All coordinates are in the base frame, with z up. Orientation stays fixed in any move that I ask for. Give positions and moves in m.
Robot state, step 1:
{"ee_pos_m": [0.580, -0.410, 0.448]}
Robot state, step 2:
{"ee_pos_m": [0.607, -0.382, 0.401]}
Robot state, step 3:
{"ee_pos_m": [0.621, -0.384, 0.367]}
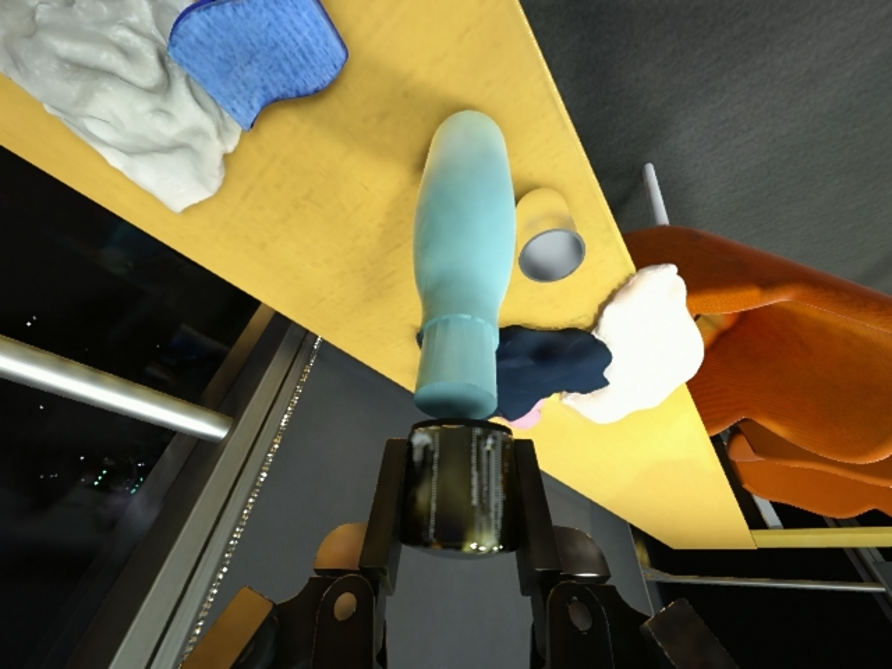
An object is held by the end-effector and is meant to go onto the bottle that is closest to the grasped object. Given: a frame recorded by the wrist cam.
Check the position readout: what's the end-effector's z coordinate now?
0.367
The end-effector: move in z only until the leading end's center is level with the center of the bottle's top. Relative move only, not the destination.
[0.000, 0.000, -0.011]
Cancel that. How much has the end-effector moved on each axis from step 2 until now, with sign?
[0.014, -0.002, -0.034]
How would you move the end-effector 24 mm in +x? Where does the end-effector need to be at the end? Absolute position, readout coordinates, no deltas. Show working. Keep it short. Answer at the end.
Now at [0.621, -0.384, 0.367]
Move by [0.024, 0.000, 0.000]
x: 0.621 + 0.024 = 0.645
y: -0.384 + 0.000 = -0.384
z: 0.367 + 0.000 = 0.367
Final answer: [0.645, -0.384, 0.367]
